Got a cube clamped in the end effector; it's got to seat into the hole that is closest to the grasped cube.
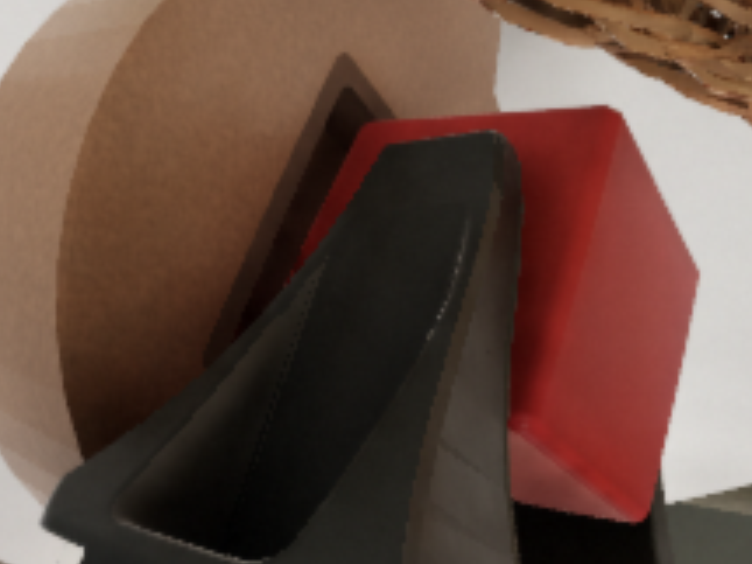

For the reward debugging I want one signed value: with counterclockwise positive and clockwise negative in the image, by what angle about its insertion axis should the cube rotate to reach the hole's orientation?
4°
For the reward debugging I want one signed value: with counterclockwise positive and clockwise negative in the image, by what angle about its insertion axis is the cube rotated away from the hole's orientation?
-4°
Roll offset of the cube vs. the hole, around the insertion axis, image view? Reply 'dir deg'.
cw 4
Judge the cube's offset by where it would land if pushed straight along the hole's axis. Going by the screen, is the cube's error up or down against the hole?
The error is down on the screen.
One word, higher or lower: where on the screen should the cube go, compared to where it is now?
higher
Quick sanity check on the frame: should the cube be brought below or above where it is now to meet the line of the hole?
Above
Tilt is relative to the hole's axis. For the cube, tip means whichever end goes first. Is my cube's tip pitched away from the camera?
Yes.
